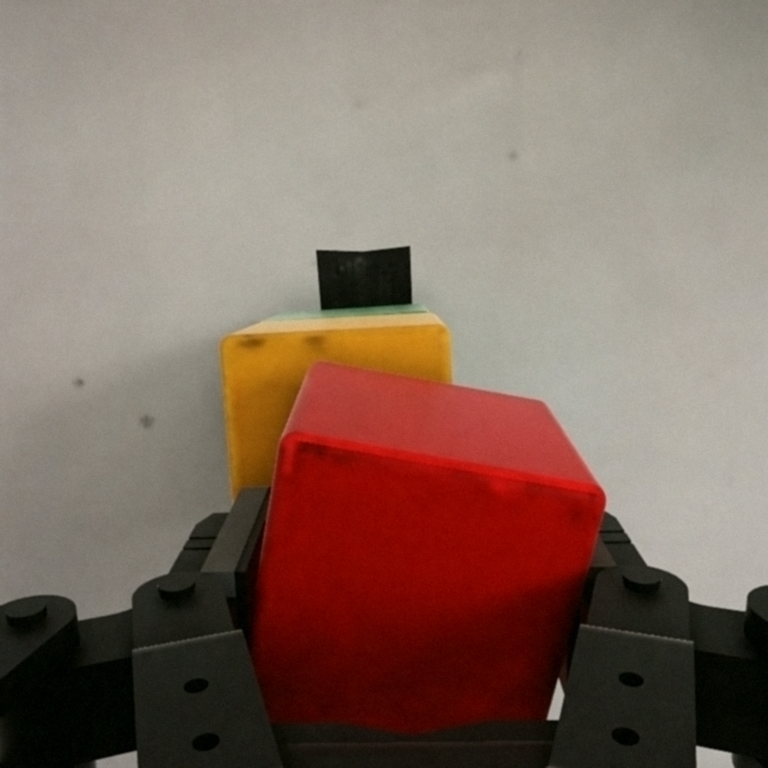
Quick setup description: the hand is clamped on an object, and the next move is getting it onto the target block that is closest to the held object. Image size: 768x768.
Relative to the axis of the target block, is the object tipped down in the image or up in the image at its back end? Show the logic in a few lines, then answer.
Leading end at (407, 491)
30 mm back along its center line: (411, 561)
If it were straight, that would be at (410, 540)
The difference has a component of 21.4 px down in the image
At about 5.88 px/mm, that's 21.4 / 5.88 = 3.6 mm
Its back end leans asin(3.6 / 30) = 7° that way, so its leading end points up in the image
=> down
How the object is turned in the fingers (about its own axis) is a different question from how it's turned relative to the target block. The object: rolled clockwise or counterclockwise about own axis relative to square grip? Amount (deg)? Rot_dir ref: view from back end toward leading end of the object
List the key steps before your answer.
Across its leading end, its midline runs from (293, 471) to (521, 511)
Square in the fingers, that would run from (291, 493) to (524, 489)
So it's rolled about 12° clockwise
=> clockwise, 12°
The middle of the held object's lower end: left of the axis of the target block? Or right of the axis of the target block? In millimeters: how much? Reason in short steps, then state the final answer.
Leading end at (407, 491), target block at (340, 445)
Gap along the axis ≈ 5.4 mm
Pushed straight on, it lands at (407, 484)
Its miss has a component of 67.1 px right
Scale that way ≈ 4.87 px/mm
Offset = 67.1 / 4.87 = 13.8 mm
=> right, 13.8 mm
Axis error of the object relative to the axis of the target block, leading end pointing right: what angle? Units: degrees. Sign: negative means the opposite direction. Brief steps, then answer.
Leading end at (407, 491)
30 mm back along its center line: (411, 561)
If it were straight, that would be at (410, 540)
The difference has a component of 1.4 px right
At about 6.11 px/mm, that's 1.4 / 6.11 = 0.2 mm
Its back end leans asin(0.2 / 30) = 0° that way
=> 0
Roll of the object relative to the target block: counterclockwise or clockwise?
clockwise
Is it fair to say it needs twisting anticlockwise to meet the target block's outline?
Yes
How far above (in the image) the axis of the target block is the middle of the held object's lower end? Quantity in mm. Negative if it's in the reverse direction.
-8.1
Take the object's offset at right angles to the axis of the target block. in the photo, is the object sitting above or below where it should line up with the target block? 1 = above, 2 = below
2
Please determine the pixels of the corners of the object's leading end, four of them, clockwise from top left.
(312, 357), (548, 400), (495, 614), (275, 577)
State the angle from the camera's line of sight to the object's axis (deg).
22°
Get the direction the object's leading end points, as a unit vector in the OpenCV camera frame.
[0.01, -0.26, 0.97]
